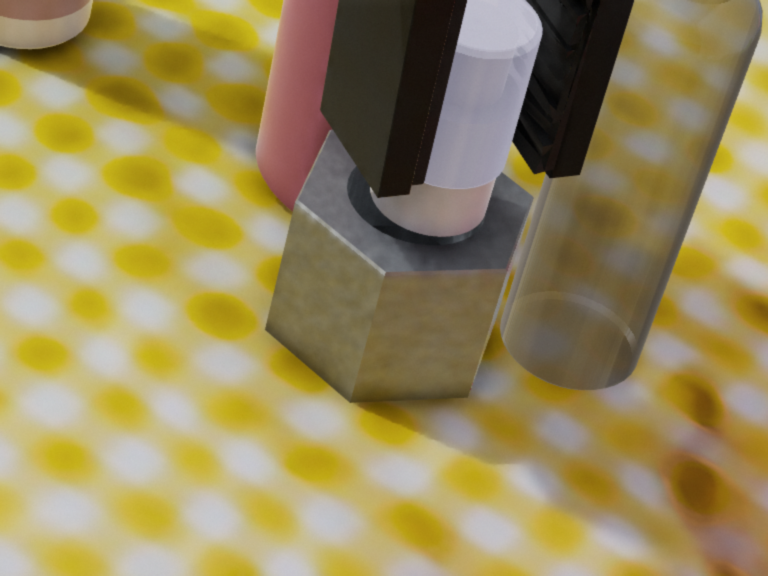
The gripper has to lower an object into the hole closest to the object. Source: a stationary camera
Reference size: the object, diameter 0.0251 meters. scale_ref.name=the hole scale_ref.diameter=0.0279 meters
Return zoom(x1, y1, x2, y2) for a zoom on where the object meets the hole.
zoom(190, 0, 630, 440)
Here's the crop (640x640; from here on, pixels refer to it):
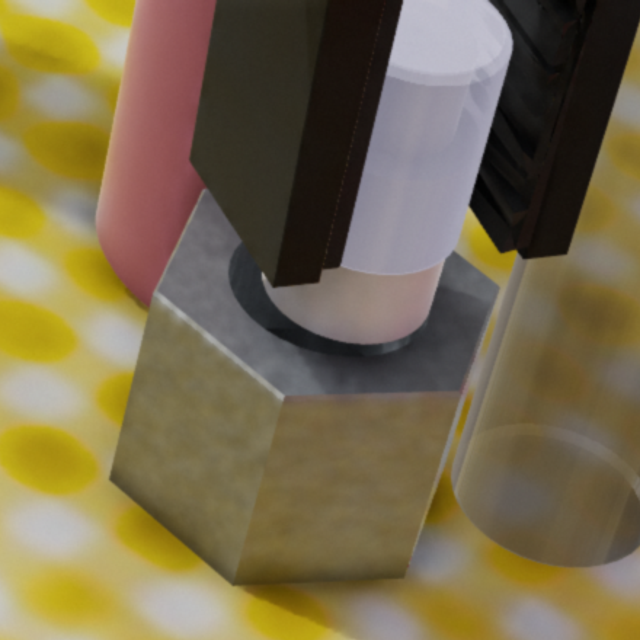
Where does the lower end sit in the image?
(346, 286)
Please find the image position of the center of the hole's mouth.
(330, 287)
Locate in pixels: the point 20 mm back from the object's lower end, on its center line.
(378, 171)
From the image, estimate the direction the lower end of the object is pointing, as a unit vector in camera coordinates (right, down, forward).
[-0.20, 0.73, 0.66]
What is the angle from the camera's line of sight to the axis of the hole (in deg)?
52
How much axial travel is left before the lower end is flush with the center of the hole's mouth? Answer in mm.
3.0 mm
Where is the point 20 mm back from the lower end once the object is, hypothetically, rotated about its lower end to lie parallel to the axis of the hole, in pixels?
(379, 170)
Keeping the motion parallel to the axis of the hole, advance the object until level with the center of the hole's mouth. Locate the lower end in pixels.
(342, 303)
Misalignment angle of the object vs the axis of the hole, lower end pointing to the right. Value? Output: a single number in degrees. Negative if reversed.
0
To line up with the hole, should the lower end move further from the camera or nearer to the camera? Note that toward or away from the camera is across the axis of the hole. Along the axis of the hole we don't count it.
Further
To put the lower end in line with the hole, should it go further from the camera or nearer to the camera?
Further
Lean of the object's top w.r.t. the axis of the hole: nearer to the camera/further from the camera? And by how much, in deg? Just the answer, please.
1 deg nearer
